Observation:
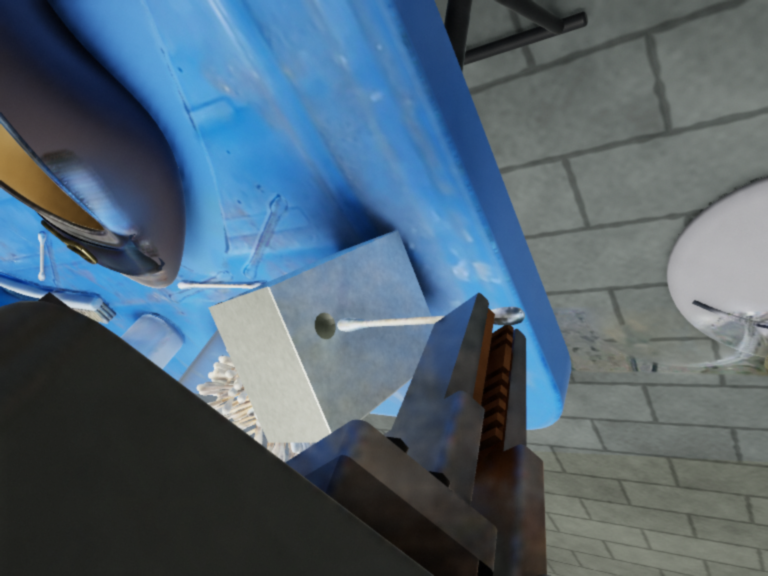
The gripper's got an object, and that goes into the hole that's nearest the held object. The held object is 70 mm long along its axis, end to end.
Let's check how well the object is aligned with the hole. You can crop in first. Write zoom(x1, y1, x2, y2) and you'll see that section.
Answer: zoom(290, 250, 430, 390)
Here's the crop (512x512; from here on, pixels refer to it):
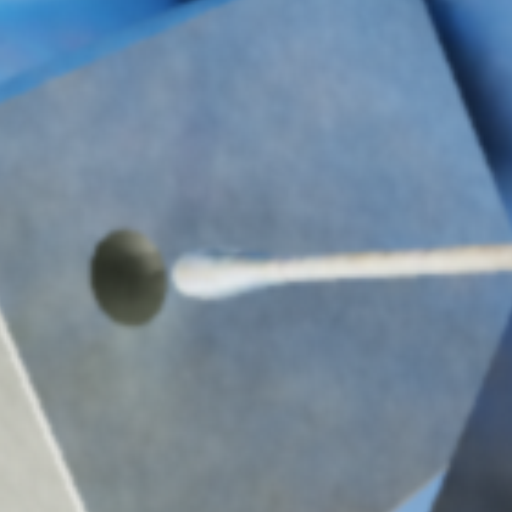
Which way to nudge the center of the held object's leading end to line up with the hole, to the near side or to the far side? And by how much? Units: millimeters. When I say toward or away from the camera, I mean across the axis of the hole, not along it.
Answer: near side, 5 mm
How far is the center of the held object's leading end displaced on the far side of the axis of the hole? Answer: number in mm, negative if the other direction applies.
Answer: 5
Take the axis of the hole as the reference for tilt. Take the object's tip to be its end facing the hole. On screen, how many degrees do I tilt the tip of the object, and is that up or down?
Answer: 6.2°, down
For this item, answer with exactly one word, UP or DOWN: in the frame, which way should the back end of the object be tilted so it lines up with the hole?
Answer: UP
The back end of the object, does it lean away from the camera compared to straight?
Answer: No
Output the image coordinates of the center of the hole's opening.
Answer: (129, 277)
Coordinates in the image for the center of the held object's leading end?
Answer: (181, 274)
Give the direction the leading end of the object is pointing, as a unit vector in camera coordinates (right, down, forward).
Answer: [-0.69, 0.08, 0.72]
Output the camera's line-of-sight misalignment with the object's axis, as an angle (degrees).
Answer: 38.6°
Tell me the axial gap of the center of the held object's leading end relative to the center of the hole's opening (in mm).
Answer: 1 mm
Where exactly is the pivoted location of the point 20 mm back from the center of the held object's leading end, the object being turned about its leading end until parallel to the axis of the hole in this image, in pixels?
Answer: (335, 238)
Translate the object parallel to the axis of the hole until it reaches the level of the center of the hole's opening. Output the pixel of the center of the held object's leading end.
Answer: (172, 276)
